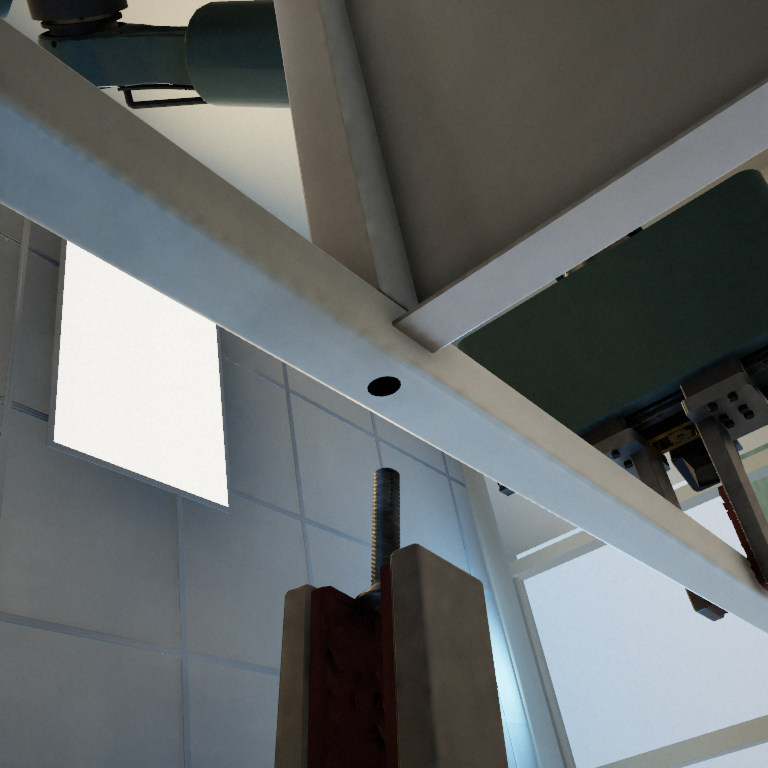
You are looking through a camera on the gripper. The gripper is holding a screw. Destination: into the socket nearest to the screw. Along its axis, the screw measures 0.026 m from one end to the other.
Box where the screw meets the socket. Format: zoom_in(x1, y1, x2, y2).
zoom_in(240, 320, 530, 610)
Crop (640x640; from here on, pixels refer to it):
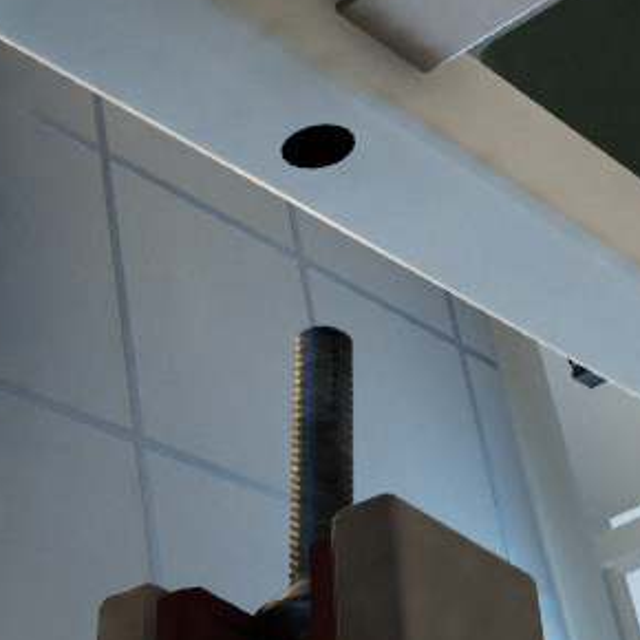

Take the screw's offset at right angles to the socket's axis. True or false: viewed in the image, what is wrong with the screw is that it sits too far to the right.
False

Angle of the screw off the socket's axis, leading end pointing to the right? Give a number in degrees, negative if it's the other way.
9

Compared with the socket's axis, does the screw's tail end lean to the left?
yes

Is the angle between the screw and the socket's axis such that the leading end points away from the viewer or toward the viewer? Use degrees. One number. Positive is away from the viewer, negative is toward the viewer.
5

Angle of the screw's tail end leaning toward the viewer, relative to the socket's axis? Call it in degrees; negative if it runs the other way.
5

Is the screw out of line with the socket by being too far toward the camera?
No

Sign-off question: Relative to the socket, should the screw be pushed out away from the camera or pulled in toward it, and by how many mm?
In toward the camera, 2 mm

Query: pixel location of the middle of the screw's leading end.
(323, 337)

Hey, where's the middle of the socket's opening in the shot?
(318, 146)

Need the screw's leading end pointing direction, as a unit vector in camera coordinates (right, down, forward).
[0.01, -0.76, 0.65]

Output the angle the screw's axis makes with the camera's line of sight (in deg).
55°

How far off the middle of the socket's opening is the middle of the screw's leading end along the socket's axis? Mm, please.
17 mm

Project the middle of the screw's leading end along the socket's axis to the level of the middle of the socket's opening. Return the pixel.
(290, 163)

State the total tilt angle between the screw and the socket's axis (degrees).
10°
